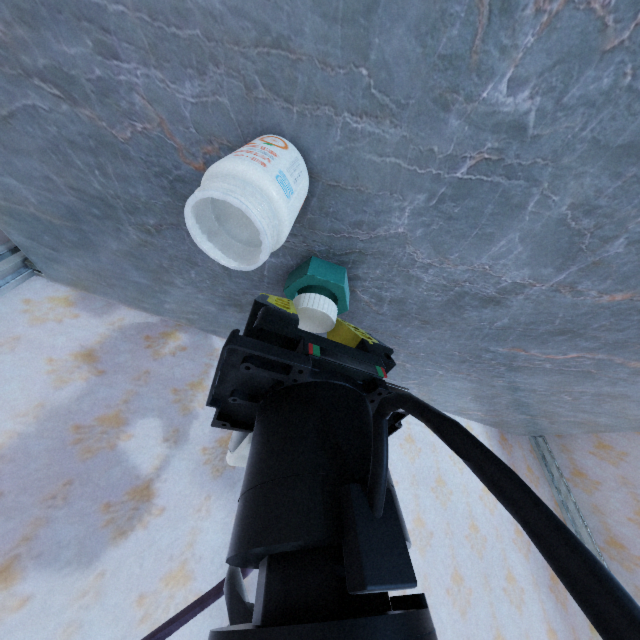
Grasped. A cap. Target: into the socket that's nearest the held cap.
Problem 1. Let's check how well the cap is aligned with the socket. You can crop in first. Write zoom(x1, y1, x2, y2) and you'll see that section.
zoom(260, 240, 360, 340)
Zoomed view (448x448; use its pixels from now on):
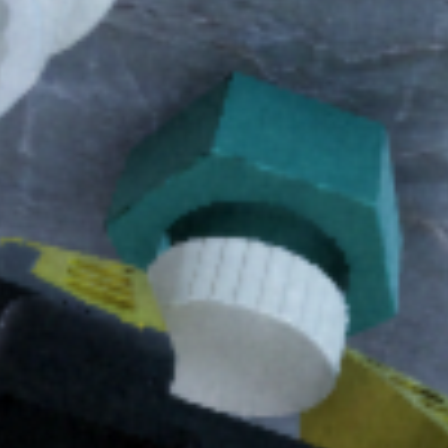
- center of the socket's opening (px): (253, 273)
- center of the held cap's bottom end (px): (245, 304)
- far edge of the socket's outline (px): (241, 332)
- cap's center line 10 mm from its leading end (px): (236, 345)
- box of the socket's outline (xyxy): [158, 201, 348, 334]
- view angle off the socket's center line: 48°
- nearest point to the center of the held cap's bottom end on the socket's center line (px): (242, 325)
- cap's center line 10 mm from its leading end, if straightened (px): (238, 342)
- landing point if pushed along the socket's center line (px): (256, 251)

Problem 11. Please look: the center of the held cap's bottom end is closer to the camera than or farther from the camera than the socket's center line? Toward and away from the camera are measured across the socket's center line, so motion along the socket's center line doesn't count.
closer

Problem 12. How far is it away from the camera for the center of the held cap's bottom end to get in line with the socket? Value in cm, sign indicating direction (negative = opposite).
0.69

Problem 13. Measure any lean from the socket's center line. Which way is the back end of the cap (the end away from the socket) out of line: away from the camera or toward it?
Away from the camera

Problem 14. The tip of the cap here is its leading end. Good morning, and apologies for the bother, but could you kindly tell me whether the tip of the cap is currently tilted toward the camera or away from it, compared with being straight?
Toward
